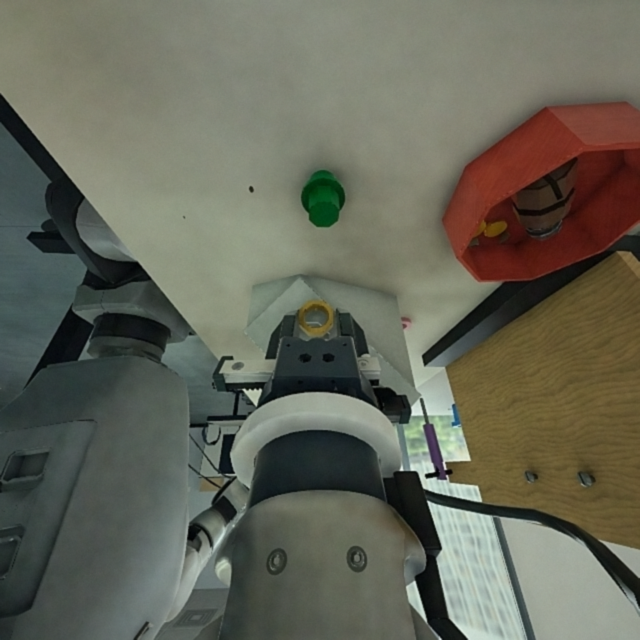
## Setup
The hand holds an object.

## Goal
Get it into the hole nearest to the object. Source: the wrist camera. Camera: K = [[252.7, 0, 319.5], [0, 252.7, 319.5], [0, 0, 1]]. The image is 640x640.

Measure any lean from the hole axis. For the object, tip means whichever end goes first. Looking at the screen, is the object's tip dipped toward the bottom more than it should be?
Yes
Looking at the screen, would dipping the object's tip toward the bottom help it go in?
No
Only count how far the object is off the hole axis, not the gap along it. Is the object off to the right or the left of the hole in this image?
The right
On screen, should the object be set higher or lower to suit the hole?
lower
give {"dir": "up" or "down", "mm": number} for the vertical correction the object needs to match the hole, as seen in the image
{"dir": "down", "mm": 16.9}
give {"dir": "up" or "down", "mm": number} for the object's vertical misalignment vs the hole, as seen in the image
{"dir": "up", "mm": 16.9}
